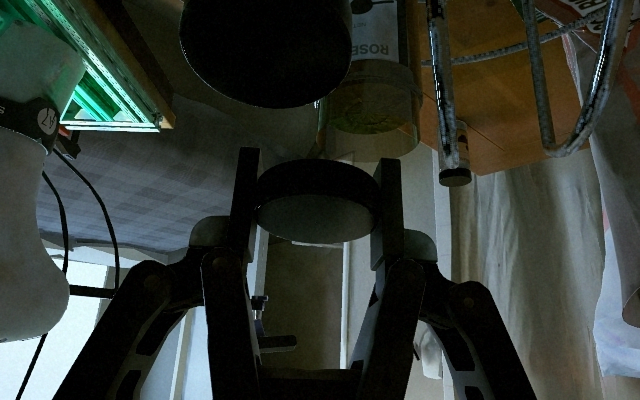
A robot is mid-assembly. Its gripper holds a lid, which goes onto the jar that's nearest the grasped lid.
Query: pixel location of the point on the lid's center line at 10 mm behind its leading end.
(316, 216)
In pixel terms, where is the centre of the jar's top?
(367, 112)
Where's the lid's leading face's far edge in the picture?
(320, 217)
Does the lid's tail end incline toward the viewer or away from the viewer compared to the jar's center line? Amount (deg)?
Toward, 8 deg
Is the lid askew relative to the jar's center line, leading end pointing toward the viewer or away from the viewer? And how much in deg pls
Away, 8 deg
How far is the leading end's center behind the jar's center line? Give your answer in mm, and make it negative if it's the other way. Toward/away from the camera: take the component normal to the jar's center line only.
-1
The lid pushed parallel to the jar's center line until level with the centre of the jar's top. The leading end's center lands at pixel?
(321, 110)
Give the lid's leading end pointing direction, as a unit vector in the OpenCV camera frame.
[0.04, -0.89, 0.46]
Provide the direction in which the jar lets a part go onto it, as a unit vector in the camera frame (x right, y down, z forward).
[0.04, -0.95, 0.32]
